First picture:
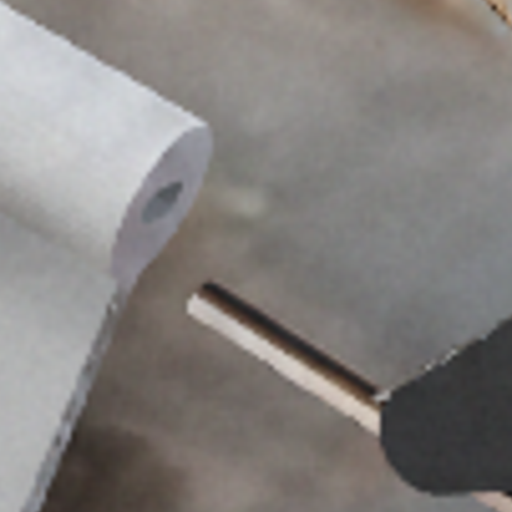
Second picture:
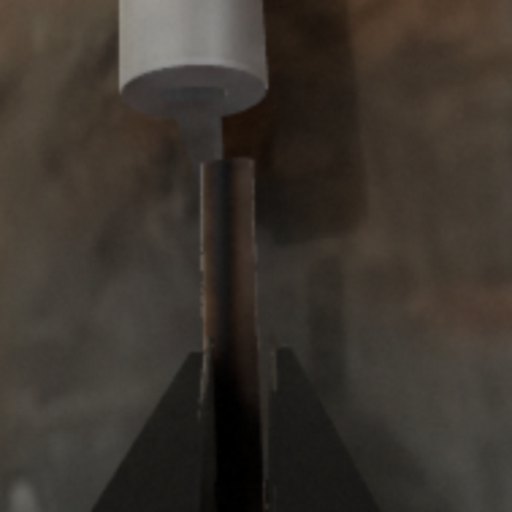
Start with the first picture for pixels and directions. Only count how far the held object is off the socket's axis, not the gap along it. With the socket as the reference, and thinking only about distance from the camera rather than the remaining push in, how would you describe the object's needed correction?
Closer to the camera
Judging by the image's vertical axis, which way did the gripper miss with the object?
Down
